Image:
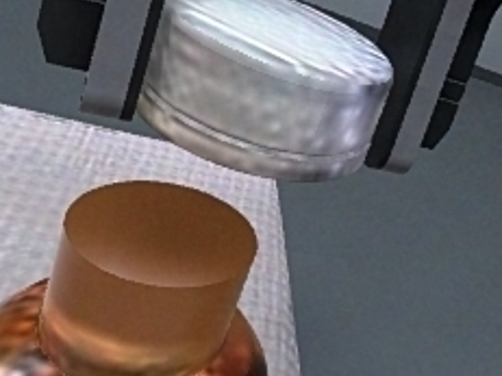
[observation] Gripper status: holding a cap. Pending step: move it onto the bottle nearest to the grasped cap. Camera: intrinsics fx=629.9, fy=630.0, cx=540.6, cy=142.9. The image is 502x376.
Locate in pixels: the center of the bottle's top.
(168, 229)

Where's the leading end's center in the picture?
(257, 120)

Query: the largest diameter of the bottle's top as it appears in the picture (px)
197 px

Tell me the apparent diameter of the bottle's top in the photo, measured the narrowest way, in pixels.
104 px

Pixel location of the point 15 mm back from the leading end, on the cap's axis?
(284, 48)

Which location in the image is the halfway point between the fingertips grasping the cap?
(265, 104)

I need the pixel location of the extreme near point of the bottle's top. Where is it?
(145, 284)

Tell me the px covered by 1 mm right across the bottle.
5.7

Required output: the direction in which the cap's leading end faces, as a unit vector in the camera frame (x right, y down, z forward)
[-0.45, 0.84, 0.29]

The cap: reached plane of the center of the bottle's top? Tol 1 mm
no

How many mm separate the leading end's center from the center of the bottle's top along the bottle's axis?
31 mm

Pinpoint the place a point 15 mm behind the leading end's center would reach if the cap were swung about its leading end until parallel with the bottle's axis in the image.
(284, 48)

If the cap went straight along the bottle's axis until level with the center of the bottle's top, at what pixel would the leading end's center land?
(206, 251)

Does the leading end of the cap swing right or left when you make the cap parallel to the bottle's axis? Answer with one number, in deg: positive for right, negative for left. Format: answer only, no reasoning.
0

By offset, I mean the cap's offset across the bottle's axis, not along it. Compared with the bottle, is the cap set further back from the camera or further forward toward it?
Further forward

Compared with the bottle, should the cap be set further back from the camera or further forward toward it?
Further back
